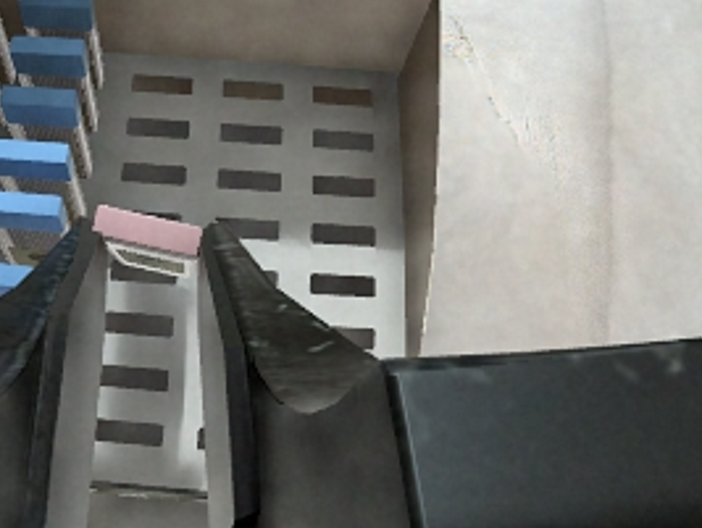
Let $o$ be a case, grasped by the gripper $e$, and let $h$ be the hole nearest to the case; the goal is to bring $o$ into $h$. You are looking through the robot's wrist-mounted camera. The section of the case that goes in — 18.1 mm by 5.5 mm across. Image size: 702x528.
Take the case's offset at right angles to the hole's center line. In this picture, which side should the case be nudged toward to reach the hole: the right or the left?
It should be nudged toward the left.
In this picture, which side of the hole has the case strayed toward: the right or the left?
It has strayed toward the right.
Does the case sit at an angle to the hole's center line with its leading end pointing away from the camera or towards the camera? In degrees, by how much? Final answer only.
Away, 13°
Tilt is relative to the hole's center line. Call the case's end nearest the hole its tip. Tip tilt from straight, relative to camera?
13° away from the camera.
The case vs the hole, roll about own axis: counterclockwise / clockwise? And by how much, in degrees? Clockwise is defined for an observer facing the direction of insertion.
Clockwise, 8°
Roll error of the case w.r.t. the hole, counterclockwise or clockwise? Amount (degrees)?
Clockwise, 8°
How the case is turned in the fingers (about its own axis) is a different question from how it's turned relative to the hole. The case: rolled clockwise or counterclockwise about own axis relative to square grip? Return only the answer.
Clockwise
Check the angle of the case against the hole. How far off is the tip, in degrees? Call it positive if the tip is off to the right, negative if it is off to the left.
+2°
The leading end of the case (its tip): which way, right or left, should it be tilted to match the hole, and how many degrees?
Left, 2°
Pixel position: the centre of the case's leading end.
(159, 261)
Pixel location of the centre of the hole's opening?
(144, 272)
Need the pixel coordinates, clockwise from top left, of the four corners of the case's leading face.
(126, 243), (196, 259), (191, 279), (122, 264)
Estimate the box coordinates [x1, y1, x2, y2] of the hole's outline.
[109, 258, 178, 285]
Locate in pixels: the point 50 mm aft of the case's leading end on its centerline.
(152, 243)
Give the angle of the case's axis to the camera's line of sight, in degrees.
4°
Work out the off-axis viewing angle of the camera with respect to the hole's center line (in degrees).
17°
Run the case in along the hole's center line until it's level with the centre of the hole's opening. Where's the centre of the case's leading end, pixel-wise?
(159, 270)
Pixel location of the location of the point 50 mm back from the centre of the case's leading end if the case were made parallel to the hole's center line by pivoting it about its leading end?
(153, 185)
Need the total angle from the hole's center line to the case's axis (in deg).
13°
